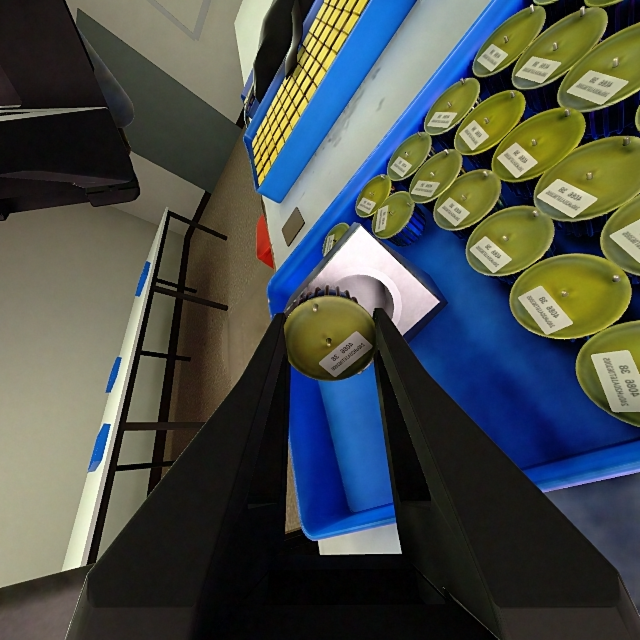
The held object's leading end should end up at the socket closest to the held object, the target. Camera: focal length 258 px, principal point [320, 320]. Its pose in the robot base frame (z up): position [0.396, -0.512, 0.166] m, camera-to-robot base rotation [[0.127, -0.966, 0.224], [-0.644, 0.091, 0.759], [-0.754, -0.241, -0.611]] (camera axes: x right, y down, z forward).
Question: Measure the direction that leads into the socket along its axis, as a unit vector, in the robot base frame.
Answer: [0.58, 0.65, -0.49]
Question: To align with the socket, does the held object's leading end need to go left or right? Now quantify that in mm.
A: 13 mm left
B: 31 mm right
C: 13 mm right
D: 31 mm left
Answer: C
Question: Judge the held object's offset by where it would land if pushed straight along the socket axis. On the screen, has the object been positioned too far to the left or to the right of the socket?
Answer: It has been positioned too far to the left.
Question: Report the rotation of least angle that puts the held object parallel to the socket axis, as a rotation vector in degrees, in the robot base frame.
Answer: [-1, 1, 1]
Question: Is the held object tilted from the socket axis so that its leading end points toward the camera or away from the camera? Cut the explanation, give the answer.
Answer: toward
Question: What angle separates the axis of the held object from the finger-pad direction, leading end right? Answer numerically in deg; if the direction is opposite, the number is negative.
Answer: 0
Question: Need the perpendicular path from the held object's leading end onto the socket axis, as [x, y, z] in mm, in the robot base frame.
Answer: [2.5, -9.3, -9.5]
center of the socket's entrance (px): [357, 310]
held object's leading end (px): [328, 314]
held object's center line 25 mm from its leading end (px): [329, 340]
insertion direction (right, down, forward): [0.02, -0.38, 0.92]
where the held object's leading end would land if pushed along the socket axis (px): [328, 312]
